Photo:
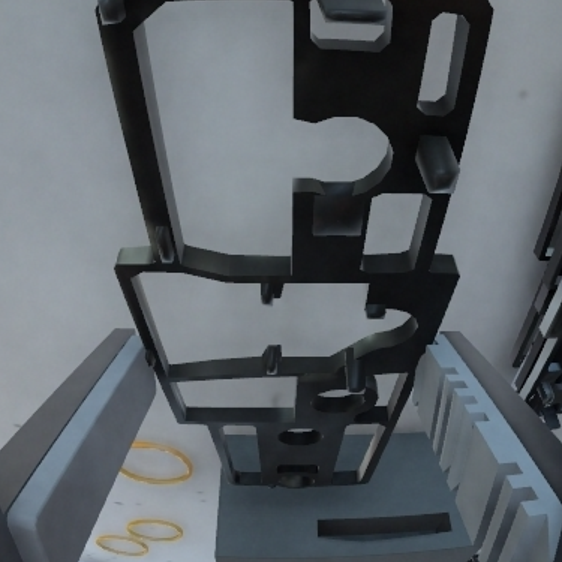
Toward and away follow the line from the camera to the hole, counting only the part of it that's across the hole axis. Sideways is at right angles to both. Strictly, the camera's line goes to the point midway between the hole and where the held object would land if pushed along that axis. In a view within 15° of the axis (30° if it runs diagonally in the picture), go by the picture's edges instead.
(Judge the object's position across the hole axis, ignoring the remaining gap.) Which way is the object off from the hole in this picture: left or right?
left
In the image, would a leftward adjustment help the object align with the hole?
No
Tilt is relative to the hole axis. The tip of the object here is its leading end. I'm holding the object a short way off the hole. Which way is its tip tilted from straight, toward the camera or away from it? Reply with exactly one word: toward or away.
away
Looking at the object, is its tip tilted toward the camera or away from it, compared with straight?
away
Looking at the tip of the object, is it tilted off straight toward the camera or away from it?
Away
